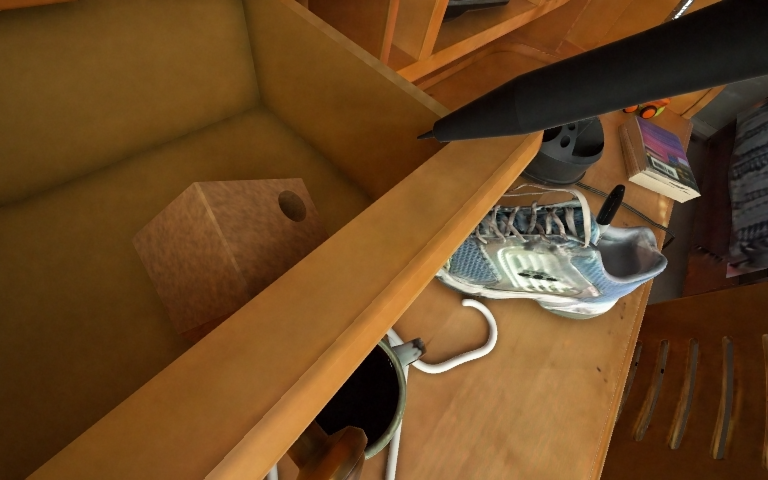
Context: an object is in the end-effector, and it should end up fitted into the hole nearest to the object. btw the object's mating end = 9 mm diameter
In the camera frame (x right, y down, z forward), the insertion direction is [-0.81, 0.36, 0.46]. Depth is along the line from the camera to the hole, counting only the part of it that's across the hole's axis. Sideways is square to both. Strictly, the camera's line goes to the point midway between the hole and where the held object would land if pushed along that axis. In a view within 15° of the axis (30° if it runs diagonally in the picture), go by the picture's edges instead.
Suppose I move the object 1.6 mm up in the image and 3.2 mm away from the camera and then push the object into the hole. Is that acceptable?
Not yet. Swing the object's tail end 10.6° up in the image and 20.1° away from the camera, pivoting on its leading end. Then make that move, and guide it straight in.

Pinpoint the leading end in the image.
[417, 138]

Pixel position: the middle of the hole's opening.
[293, 206]

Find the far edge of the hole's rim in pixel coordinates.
[302, 200]

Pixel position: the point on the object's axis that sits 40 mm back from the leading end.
[711, 41]

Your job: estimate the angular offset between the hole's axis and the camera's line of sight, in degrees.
50.2°

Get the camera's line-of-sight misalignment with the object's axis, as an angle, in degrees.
58.3°

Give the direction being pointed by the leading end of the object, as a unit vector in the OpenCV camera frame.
[-0.75, 0.03, 0.66]

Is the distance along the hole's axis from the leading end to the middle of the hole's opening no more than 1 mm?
No

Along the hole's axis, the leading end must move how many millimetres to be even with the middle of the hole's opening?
39.8 mm

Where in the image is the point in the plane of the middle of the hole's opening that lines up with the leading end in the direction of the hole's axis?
[289, 215]

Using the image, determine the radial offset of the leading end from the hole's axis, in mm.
3.6 mm
